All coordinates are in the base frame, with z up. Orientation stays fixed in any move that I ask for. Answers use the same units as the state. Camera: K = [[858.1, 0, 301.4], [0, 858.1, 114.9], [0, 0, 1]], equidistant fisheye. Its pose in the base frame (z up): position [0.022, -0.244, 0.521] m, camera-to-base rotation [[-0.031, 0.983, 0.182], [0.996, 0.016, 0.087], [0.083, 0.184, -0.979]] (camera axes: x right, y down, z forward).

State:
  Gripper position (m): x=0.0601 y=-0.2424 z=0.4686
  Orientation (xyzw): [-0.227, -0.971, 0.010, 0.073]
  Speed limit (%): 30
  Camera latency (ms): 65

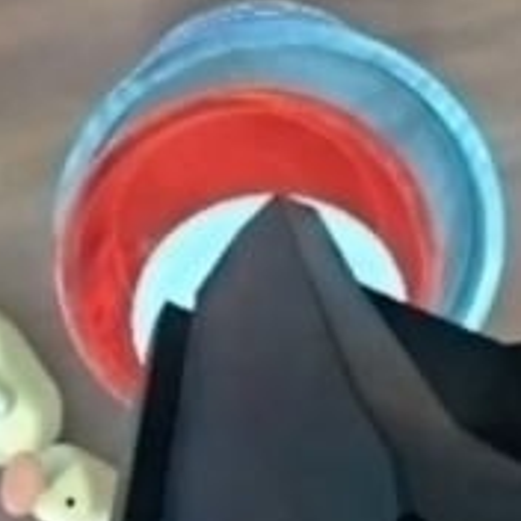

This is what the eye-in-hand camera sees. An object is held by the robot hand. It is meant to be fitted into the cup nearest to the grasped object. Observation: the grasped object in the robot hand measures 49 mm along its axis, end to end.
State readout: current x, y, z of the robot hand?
x=0.0601 y=-0.2424 z=0.4686
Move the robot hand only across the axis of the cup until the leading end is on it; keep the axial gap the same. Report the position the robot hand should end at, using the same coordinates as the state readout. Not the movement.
x=0.0609 y=-0.2442 z=0.4686
